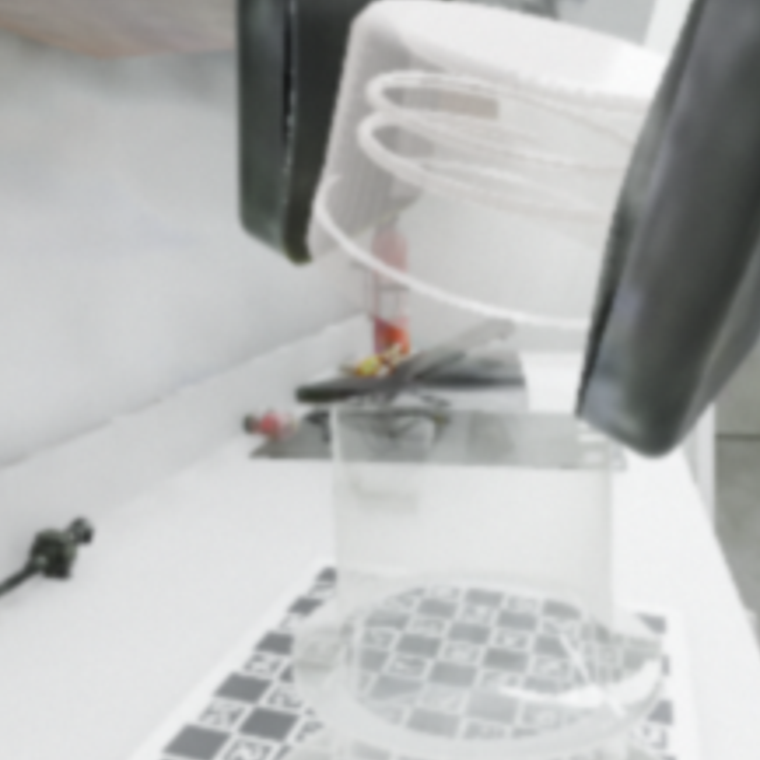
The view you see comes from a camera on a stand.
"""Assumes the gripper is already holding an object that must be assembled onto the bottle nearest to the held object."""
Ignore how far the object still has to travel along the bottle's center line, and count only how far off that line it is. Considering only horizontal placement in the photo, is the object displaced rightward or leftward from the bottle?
It's displaced rightward.

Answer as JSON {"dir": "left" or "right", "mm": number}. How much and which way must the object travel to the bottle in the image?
{"dir": "left", "mm": 2}

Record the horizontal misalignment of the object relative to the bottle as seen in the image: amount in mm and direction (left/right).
2 mm right

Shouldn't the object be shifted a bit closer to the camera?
Yes

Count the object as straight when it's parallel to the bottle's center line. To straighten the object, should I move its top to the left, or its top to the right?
Top to the left

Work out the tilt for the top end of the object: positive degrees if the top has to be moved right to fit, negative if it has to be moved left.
-15.6°

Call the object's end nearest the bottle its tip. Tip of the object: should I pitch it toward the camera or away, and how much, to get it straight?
Toward, 21.1°
